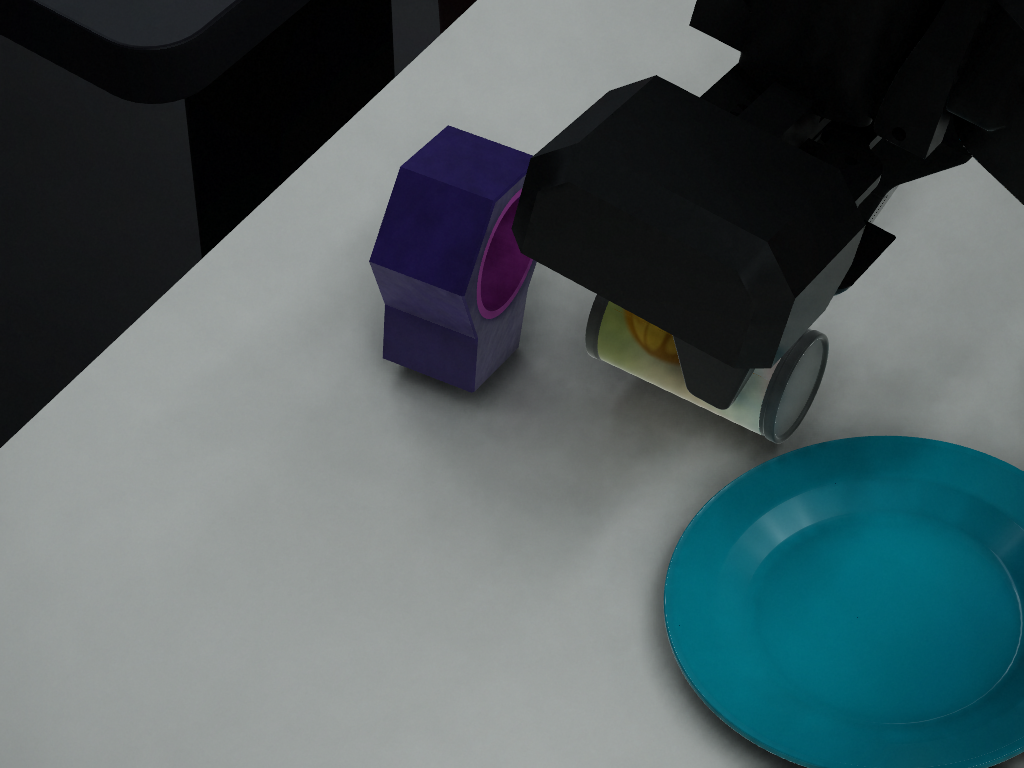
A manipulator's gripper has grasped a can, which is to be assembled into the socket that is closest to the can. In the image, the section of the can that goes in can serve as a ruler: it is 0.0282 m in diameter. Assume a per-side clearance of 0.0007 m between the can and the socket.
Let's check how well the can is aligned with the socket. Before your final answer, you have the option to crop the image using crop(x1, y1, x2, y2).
crop(360, 60, 830, 530)
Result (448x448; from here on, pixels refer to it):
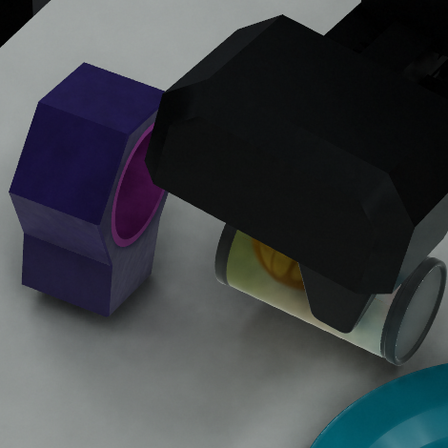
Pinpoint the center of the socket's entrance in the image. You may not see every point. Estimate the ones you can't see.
(143, 183)
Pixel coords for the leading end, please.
(242, 231)
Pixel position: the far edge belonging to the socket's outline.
(162, 190)
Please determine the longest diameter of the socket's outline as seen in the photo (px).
119 px
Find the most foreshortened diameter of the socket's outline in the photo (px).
41 px
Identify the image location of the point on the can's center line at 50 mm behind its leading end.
(418, 309)
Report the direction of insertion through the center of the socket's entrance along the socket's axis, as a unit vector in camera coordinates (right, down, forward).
[-0.88, -0.34, 0.33]
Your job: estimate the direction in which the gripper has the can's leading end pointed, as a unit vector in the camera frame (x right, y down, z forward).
[-0.85, -0.39, 0.35]
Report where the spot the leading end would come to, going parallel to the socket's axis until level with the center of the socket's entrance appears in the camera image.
(161, 201)
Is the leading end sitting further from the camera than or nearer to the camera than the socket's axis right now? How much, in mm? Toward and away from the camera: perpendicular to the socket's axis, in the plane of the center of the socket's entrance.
further, 17 mm
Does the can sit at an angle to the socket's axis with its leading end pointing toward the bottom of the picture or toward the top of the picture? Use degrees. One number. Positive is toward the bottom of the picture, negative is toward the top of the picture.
-3.3
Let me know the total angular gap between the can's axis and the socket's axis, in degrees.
3.5 degrees
